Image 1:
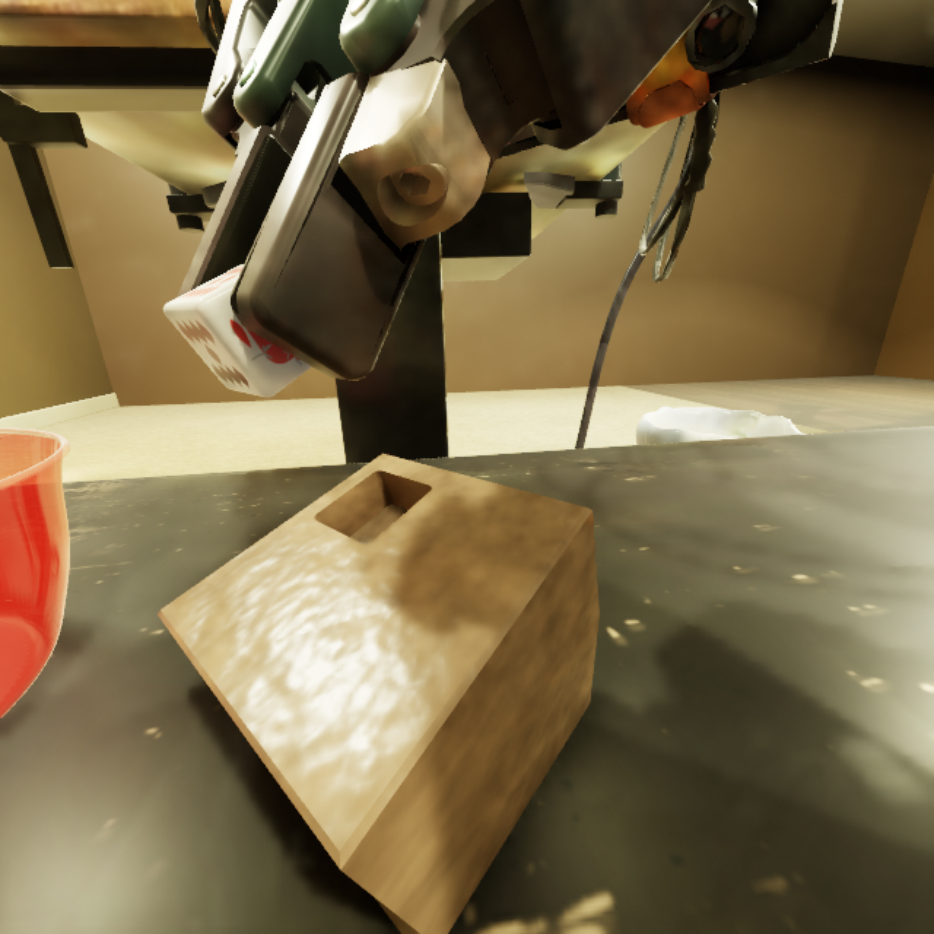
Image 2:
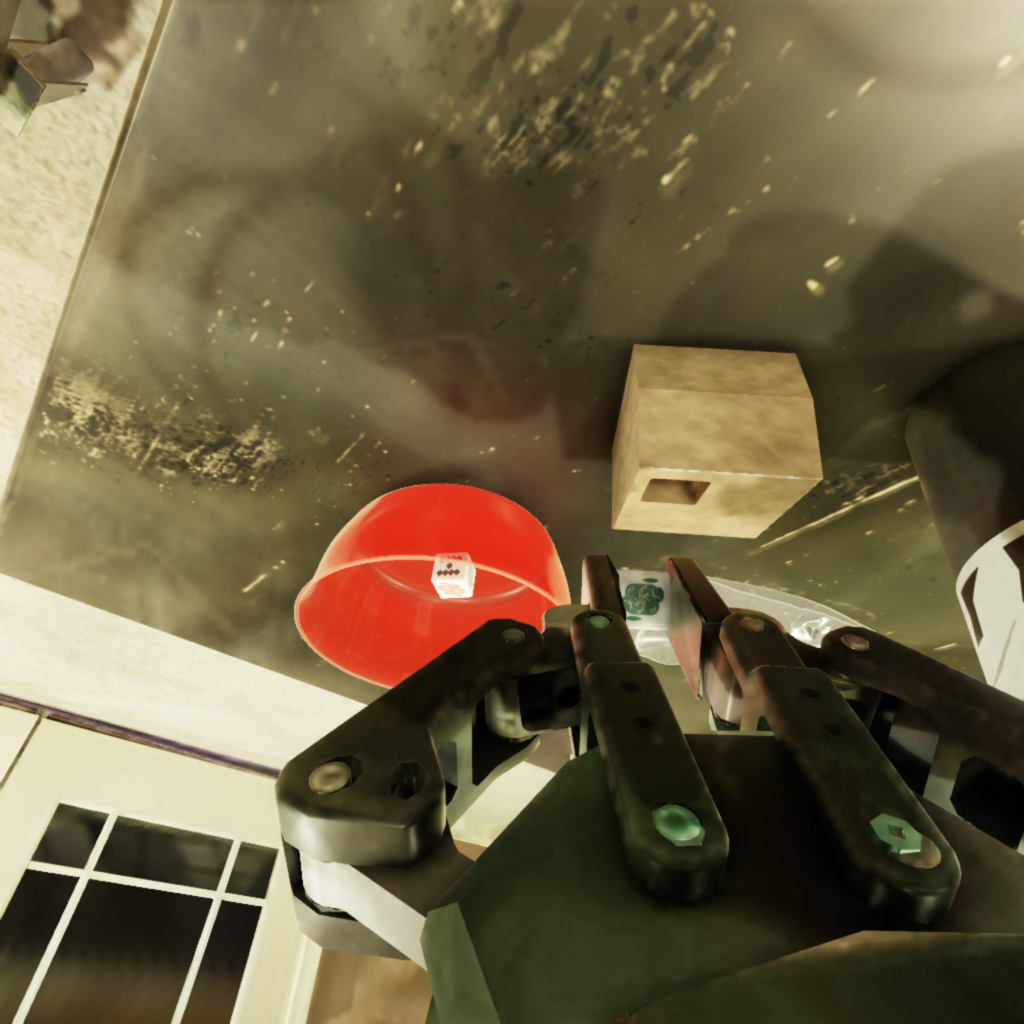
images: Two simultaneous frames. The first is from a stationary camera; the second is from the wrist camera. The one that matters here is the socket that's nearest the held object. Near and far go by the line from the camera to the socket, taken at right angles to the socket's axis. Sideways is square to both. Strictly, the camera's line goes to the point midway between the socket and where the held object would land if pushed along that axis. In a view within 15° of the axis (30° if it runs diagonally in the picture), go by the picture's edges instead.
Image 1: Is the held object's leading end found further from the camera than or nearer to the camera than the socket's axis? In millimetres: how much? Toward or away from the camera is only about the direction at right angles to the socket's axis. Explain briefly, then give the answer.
Image 1: leading end at [284, 369], socket at [372, 502]
Image 2: leading end at [636, 572], socket at [674, 492]
Let g be the gap along the axis, d the offset away from image 1's camera, and s the offset to the right in image 1
s ≈ -4.6 mm
In image 1 it looks 27.8 mm out along the axis: 0.85 g + 0.53 d + 0.02 s = 27.8
In image 2 it looks 22.8 mm out along the axis: 0.92 g - 0.26 d - 0.31 s = 22.8
Solving: g = 26.2 mm, d = 10.6 mm
So: further, 10.6 mm
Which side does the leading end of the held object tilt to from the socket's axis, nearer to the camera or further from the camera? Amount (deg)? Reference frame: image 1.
further, 6°
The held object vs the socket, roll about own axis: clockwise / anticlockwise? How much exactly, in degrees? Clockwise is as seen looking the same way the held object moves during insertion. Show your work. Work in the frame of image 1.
Across its leading end, its midline runs from [247, 396] to [317, 345]
Matched to the socket, that would run from [247, 396] to [317, 345]
So it's rolled about 0°
So: 0°
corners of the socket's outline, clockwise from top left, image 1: [310, 518], [377, 469], [435, 486], [366, 546]
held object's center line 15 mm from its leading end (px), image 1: [225, 285]
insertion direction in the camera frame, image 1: [0.21, 0.83, 0.52]
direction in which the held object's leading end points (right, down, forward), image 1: [0.31, 0.71, 0.64]
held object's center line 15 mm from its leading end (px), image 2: [635, 625]
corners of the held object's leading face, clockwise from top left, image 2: [604, 573], [613, 568], [671, 571], [658, 576]
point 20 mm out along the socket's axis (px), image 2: [675, 555]
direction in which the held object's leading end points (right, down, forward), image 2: [0.05, -0.98, 0.19]
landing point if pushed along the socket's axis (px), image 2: [636, 489]
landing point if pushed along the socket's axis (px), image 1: [340, 488]
